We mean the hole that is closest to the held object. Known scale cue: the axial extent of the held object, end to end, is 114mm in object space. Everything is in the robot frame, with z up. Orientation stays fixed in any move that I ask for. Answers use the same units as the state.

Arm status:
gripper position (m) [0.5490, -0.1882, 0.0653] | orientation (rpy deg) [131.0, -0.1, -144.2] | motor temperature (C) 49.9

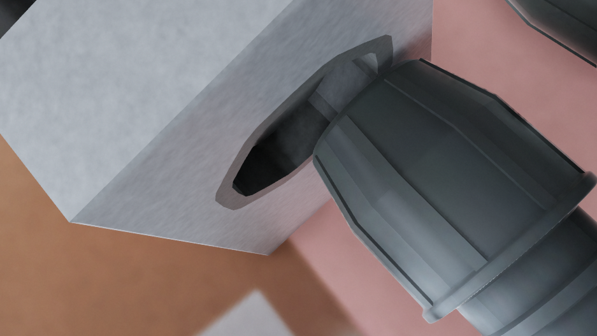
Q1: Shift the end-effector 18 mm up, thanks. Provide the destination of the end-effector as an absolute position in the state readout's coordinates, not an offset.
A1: [0.5490, -0.1882, 0.0833]
